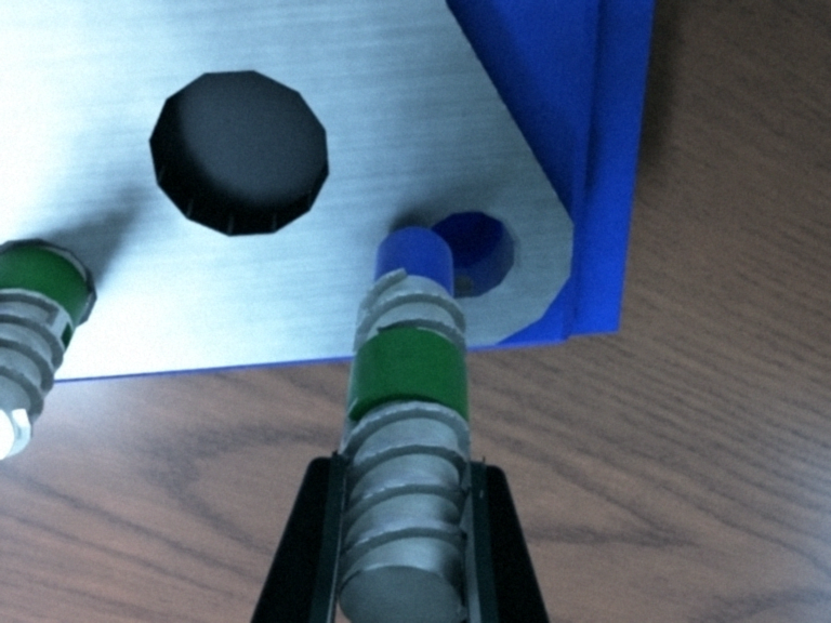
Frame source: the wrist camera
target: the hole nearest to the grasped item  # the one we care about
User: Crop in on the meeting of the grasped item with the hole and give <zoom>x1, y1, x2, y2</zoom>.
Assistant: <zoom>280, 120, 620, 460</zoom>
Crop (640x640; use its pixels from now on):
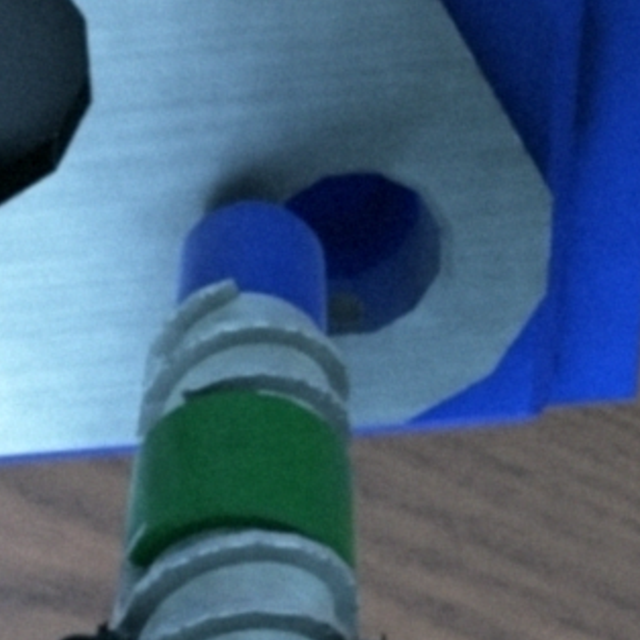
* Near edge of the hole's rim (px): (330, 174)
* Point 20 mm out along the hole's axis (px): (381, 350)
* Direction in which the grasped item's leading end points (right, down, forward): [0.02, -0.58, 0.81]
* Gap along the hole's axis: 4.3 mm

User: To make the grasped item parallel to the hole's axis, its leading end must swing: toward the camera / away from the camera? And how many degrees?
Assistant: Away, 3°

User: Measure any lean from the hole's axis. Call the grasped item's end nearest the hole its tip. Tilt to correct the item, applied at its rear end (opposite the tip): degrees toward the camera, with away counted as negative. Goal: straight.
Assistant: 3°
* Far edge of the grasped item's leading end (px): (268, 302)
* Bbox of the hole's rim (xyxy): [256, 172, 448, 345]

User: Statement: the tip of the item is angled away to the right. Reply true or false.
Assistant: true

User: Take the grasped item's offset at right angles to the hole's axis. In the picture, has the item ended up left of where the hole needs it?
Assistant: Yes

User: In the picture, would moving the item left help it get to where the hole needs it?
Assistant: No
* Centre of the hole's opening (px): (352, 261)
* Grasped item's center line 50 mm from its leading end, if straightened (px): (312, 521)

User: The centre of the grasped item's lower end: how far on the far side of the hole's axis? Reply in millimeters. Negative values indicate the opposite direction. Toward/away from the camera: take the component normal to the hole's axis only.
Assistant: -7.0
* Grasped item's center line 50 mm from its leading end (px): (239, 559)
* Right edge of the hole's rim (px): (448, 234)
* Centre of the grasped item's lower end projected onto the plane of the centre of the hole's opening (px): (248, 233)
